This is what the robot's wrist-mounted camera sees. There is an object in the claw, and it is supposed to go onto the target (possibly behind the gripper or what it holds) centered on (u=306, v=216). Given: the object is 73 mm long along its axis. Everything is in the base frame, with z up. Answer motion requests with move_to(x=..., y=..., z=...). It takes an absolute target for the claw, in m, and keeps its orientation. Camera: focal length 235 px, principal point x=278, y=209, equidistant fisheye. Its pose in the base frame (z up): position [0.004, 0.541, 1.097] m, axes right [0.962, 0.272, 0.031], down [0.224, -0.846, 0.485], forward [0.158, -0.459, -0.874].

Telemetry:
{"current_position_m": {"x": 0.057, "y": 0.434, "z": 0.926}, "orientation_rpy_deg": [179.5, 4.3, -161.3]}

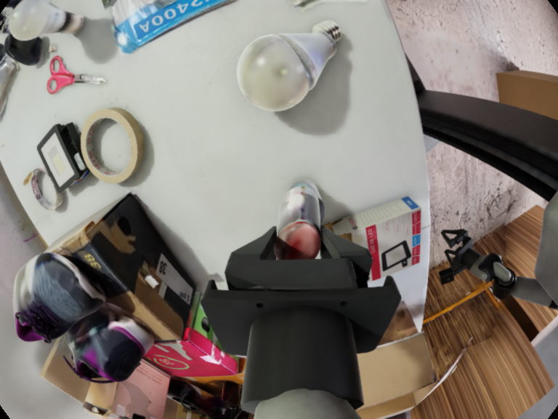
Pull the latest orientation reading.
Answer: [179.5, 4.3, -161.3]
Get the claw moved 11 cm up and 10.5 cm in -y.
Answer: move_to(x=0.057, y=0.329, z=1.036)
